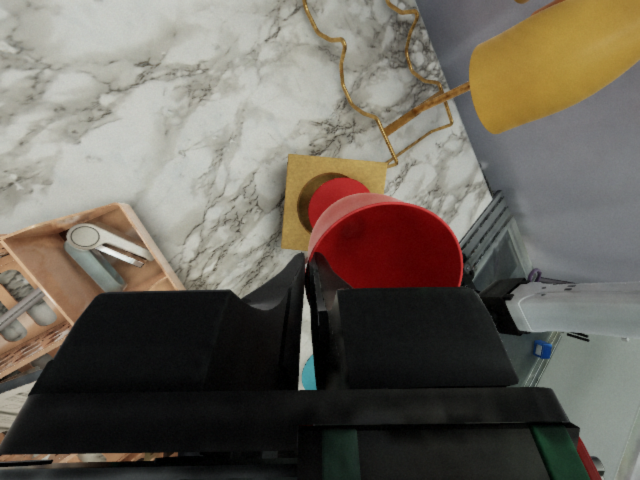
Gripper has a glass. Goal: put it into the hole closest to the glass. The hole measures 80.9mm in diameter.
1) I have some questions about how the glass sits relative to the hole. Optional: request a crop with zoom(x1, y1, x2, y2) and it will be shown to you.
zoom(230, 90, 440, 300)
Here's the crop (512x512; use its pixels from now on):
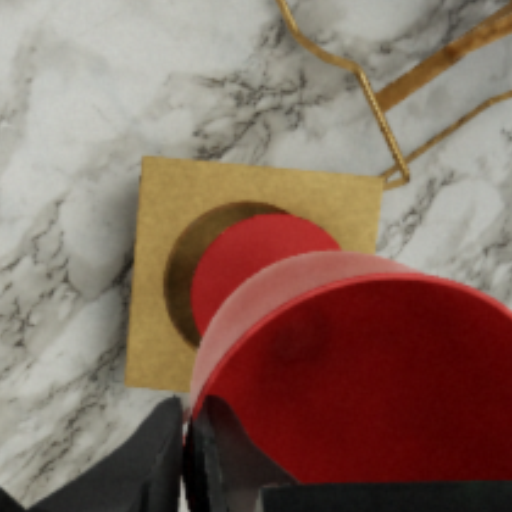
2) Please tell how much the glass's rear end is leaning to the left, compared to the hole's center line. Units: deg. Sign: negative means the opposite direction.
-5
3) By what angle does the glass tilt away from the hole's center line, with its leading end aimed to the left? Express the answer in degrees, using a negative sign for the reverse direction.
5
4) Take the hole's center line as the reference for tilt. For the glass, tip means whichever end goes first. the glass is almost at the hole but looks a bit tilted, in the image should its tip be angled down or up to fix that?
its tip should be angled down.
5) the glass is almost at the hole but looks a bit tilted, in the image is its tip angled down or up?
its tip is angled up.
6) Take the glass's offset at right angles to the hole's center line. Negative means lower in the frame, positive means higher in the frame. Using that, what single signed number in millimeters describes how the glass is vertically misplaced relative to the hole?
-5.1 mm
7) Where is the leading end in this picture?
(272, 296)
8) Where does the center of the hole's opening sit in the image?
(246, 286)
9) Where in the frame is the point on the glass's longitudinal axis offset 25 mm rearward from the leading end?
(280, 309)
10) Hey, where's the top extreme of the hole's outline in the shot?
(246, 200)
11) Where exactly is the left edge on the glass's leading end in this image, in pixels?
(190, 298)
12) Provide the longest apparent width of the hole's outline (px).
168
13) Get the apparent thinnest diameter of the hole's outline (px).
166
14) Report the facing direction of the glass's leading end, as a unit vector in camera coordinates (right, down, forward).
[-0.06, -0.33, 0.94]
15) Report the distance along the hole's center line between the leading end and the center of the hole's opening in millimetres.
Can't tell exactly from nearly end-on: roughly 1 to 32 mm. A look from the side would help.
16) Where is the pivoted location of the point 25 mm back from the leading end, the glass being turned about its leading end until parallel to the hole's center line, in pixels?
(275, 297)
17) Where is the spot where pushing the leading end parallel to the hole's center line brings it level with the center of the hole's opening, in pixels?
(271, 296)
